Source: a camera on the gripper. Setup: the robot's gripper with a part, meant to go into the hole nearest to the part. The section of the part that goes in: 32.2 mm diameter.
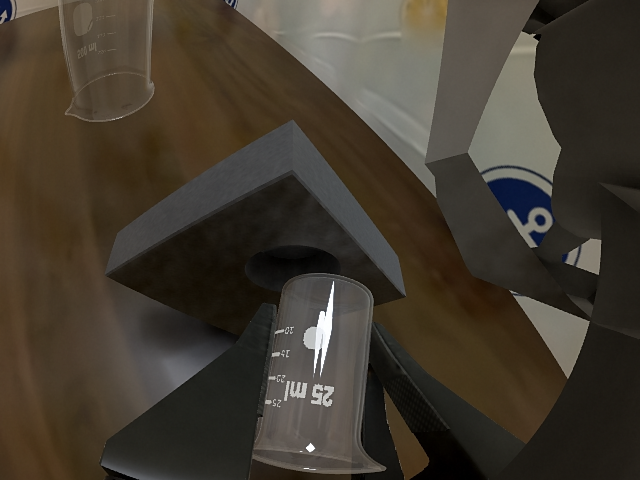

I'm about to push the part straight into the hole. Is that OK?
No. Swing the part's rear end 11° right and 4° toward the camera, pivoting on its leading end. Move the part 12.3 mm left and 4.6 mm toward the camera. Then guide it straight in.

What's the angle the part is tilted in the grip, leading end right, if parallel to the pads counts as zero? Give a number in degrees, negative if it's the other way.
0
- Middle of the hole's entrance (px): (292, 271)
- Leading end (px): (328, 289)
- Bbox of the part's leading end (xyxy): [286, 270, 371, 304]
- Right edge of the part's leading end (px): (371, 294)
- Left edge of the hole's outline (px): (245, 273)
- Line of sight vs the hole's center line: 61°
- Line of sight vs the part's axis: 68°
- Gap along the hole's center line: 5.2 mm
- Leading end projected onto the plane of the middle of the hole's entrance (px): (327, 276)
